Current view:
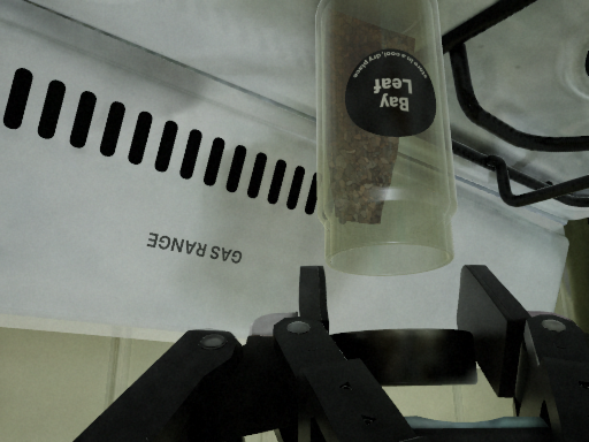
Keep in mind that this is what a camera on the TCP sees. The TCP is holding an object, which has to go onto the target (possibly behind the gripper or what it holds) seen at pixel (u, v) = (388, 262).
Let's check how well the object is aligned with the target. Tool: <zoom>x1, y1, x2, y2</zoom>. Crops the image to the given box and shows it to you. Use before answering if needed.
<zoom>250, 140, 520, 410</zoom>
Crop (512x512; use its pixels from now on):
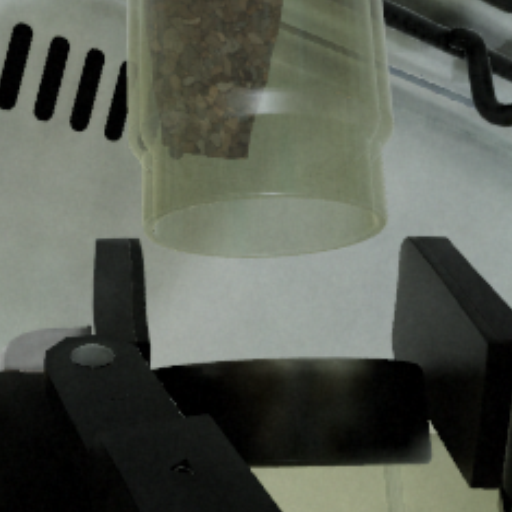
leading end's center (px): [274, 371]
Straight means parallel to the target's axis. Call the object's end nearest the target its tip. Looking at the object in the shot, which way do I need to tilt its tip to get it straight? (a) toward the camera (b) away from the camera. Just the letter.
b
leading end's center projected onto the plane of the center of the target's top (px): [267, 235]
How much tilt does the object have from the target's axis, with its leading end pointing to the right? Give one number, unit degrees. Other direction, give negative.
-1.0
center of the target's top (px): [263, 231]
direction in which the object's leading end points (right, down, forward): [-0.02, -0.96, 0.29]
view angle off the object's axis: 85.2°
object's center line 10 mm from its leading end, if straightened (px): [277, 439]
